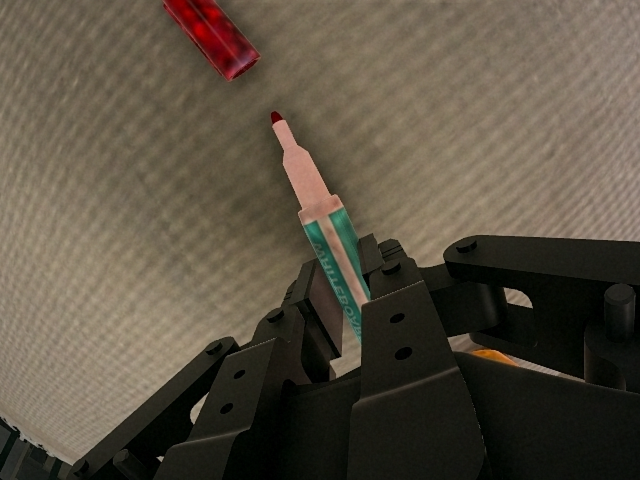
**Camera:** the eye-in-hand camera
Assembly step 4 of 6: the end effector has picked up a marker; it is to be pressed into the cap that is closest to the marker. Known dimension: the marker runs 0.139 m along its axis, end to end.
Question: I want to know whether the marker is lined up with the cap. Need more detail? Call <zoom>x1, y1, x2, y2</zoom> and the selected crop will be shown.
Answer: <zoom>170, 20, 360, 210</zoom>
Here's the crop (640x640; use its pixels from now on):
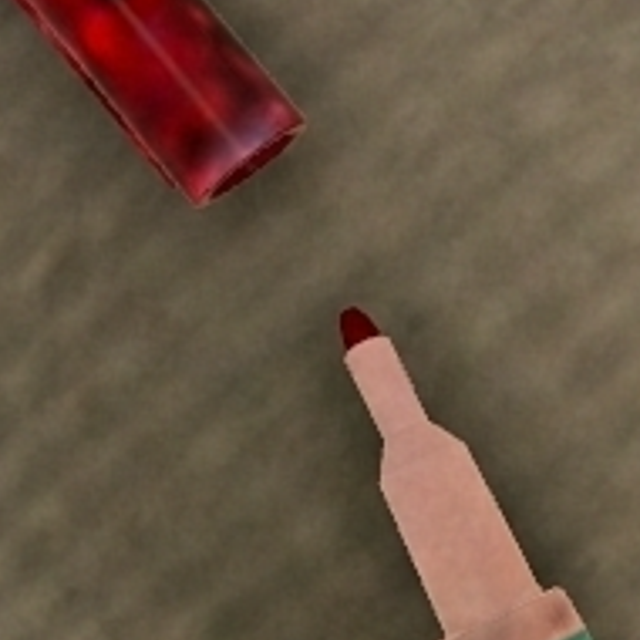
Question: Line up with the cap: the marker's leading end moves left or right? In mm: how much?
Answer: 1.7 mm right
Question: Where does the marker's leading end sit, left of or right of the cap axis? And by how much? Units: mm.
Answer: 1.7 mm left
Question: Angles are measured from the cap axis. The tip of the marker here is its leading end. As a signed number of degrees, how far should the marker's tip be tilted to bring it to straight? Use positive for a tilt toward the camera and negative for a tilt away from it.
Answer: +18°
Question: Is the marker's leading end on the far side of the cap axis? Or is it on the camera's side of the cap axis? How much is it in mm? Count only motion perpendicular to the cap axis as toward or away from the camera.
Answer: Hard to tell from this view: somewhere between 6.0 mm to the camera's side and 7.0 mm to the far side. A closer look or another angle would help.
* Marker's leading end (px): [348, 311]
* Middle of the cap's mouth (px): [252, 165]
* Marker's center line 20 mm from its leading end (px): [426, 473]
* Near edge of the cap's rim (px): [248, 160]
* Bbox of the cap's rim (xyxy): [210, 133, 294, 198]
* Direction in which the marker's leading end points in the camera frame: [-0.43, -0.90, -0.12]
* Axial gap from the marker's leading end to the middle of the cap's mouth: 19.7 mm
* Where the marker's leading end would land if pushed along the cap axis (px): [237, 172]
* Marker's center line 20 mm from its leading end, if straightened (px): [458, 452]
